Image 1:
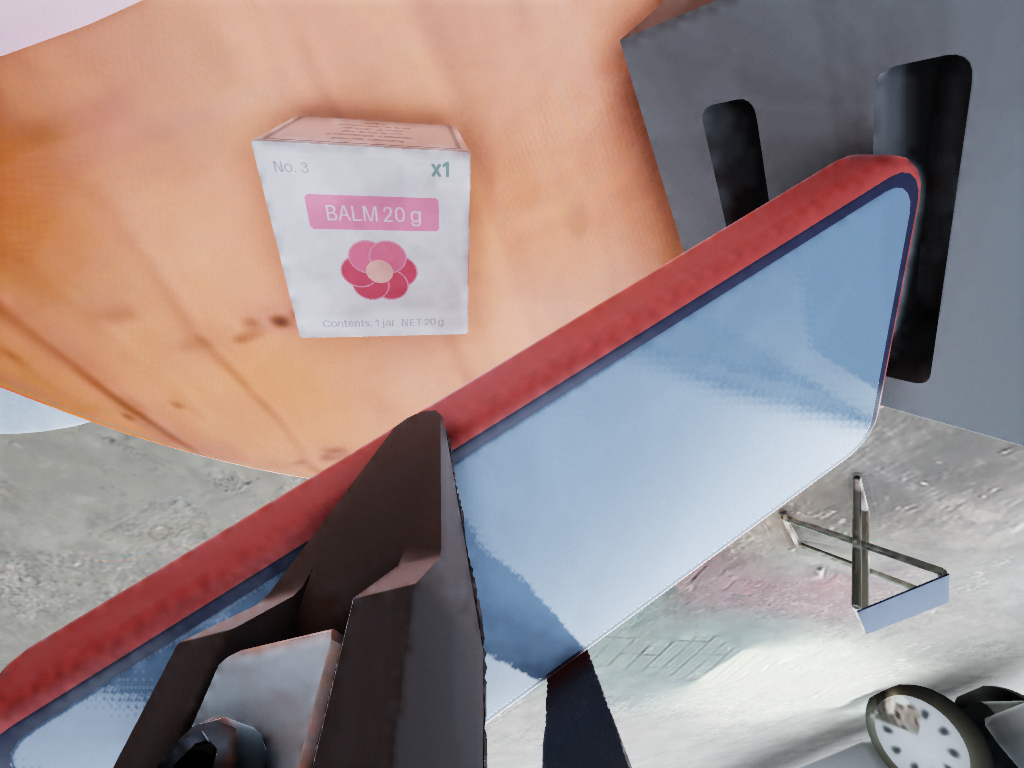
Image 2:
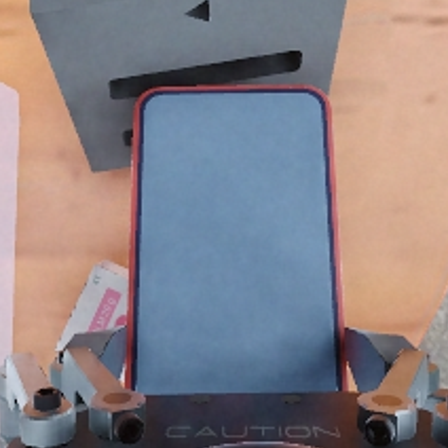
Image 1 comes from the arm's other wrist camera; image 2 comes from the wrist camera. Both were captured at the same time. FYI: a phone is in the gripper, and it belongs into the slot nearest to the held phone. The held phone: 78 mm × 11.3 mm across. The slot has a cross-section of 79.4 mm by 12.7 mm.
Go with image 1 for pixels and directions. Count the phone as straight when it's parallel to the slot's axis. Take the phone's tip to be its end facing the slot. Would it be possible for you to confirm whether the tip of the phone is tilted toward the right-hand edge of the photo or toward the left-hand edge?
It is tilted toward the right-hand edge.
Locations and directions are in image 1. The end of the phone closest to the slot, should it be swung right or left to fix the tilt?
It should be swung left.
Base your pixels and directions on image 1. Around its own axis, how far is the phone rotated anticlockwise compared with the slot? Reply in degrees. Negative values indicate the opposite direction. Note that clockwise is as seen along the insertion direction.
-1
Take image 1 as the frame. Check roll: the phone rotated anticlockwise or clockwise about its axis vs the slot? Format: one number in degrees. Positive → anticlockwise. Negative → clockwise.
-1
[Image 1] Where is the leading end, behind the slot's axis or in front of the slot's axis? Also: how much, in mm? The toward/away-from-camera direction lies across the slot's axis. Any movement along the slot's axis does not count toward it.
9.8 mm behind
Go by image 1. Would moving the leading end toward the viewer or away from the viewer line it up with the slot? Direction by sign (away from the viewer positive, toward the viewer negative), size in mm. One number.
-9.8
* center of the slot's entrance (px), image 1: (907, 260)
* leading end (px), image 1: (874, 314)
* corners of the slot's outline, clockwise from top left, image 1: (874, 70), (976, 48), (928, 386), (870, 372)
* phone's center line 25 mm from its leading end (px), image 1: (792, 370)
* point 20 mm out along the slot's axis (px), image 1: (859, 323)
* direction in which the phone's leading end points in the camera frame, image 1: [0.84, -0.52, 0.14]
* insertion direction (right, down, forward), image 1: [0.68, -0.71, 0.20]
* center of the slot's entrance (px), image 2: (205, 75)
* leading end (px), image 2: (231, 90)
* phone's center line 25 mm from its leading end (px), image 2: (232, 147)
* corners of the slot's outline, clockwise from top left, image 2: (105, 80), (303, 48), (300, 70), (110, 100)
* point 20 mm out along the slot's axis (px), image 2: (213, 114)
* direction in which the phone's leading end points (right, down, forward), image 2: [0.00, -0.96, 0.27]
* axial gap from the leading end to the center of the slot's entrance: 7.5 mm
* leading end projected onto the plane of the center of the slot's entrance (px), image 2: (228, 75)
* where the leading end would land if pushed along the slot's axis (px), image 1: (891, 292)
